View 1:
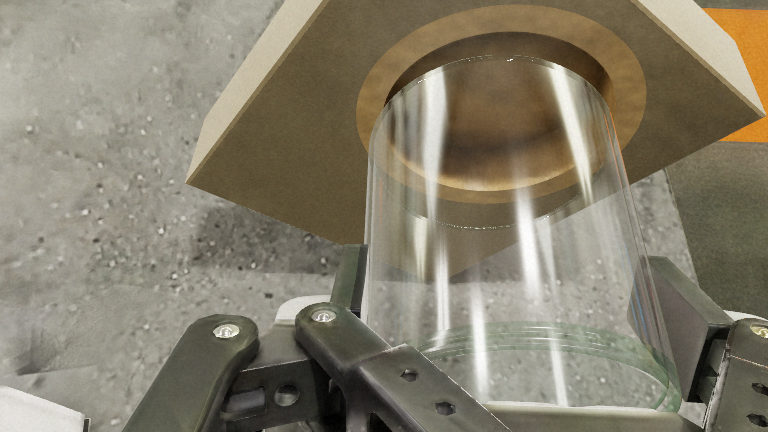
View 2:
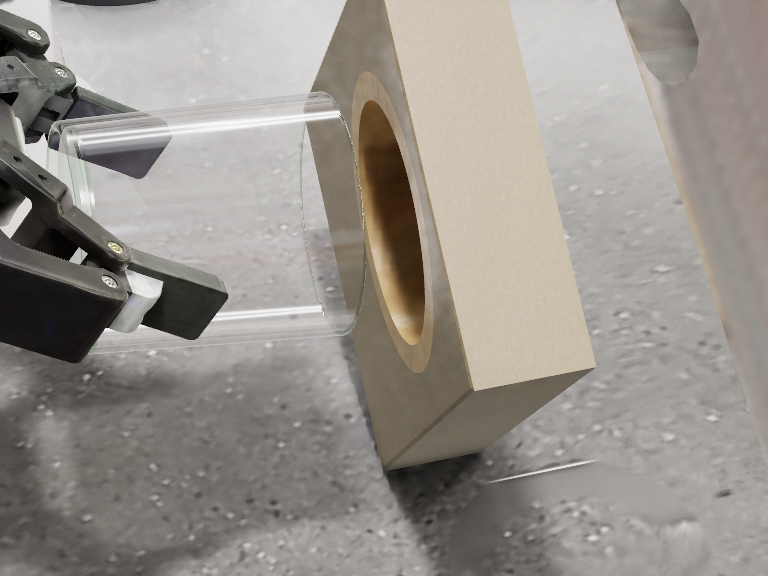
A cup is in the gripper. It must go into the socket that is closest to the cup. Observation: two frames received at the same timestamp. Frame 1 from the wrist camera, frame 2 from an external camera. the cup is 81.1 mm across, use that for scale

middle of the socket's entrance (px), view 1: (495, 124)
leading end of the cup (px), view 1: (487, 154)
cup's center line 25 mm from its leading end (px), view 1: (493, 210)
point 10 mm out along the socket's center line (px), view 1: (497, 145)
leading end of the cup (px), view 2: (334, 213)
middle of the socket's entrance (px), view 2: (390, 223)
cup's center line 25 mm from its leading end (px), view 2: (261, 220)
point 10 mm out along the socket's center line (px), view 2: (361, 228)
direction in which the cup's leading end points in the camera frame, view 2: [0.96, -0.10, 0.27]
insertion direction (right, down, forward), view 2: [0.96, -0.18, 0.20]
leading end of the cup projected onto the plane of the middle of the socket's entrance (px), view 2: (386, 204)
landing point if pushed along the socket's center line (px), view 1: (485, 115)

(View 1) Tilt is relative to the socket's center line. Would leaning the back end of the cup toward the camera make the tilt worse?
Yes

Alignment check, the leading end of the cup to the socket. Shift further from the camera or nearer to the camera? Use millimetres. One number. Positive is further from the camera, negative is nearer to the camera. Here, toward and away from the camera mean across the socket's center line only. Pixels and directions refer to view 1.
6

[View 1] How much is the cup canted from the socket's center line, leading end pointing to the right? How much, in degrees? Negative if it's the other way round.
-2

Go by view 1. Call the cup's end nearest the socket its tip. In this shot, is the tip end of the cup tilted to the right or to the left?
It's tilted to the left.
